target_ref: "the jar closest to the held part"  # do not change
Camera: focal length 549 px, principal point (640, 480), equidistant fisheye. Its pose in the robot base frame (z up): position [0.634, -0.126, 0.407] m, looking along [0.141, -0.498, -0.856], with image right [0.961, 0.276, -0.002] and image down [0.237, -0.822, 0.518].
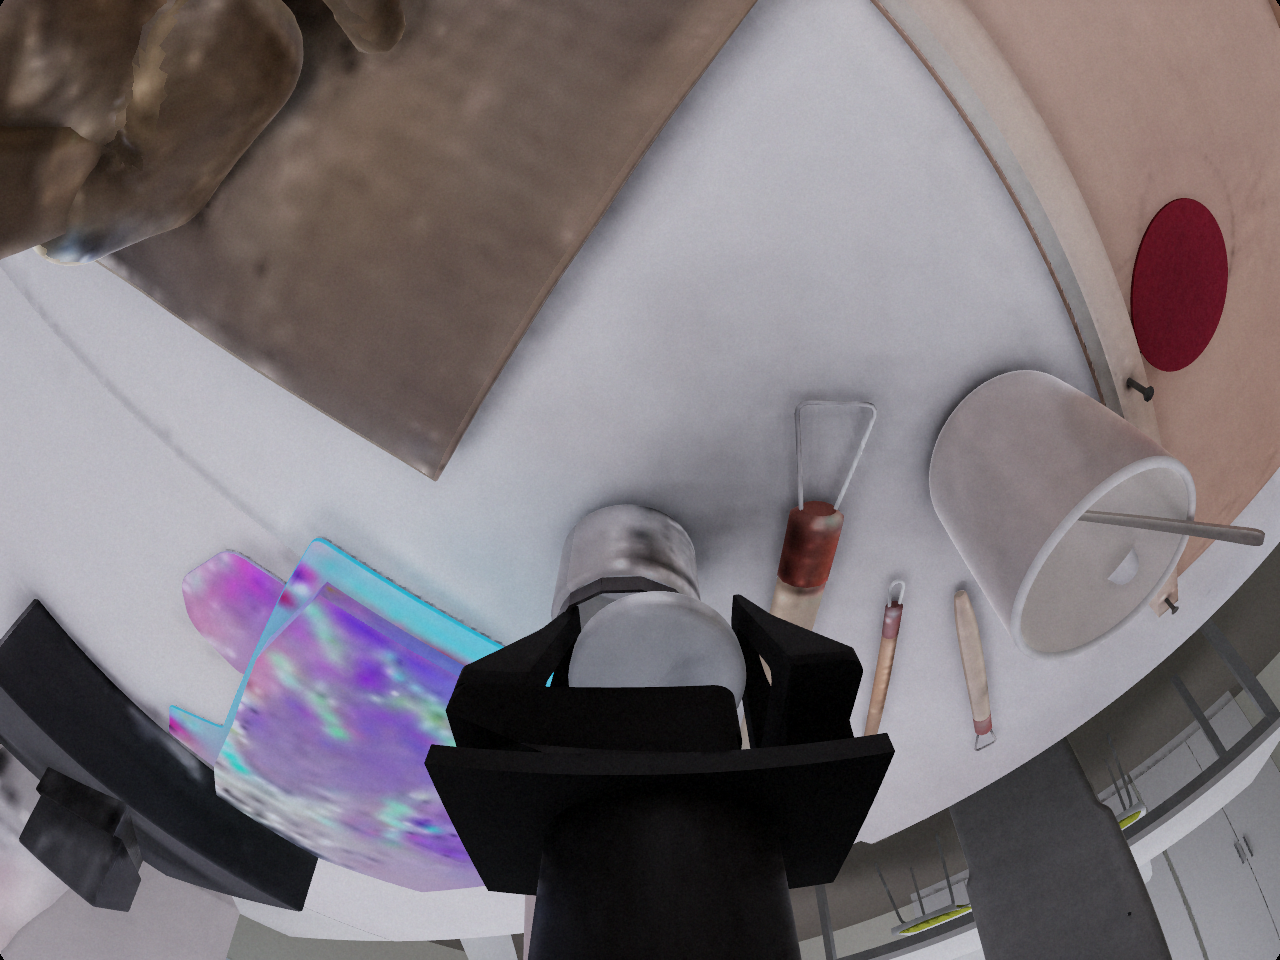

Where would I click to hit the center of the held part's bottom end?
(657, 669)

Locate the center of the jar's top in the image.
(626, 640)

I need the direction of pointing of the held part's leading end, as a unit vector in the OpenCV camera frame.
[0.01, -0.16, 0.99]

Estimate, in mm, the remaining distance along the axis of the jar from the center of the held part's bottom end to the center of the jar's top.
16.8 mm

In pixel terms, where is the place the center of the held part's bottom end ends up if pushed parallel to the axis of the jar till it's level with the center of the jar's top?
(656, 635)

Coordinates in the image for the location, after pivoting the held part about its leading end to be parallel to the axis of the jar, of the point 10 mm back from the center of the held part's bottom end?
(657, 692)

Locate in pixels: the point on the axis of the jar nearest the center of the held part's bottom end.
(625, 675)

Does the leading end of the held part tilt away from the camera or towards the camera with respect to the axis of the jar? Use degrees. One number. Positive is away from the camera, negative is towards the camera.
+22

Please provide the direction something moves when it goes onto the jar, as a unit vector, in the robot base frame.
[0.00, 0.00, -1.00]

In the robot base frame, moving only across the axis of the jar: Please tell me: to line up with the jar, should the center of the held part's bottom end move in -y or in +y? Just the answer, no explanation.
-y

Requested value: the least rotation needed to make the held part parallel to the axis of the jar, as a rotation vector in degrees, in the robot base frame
[21, 7, 0]

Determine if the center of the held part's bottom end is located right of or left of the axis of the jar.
right

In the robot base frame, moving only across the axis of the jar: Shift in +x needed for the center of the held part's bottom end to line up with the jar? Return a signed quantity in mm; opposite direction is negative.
-10.0

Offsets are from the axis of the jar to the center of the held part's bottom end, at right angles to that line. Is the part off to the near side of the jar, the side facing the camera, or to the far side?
near
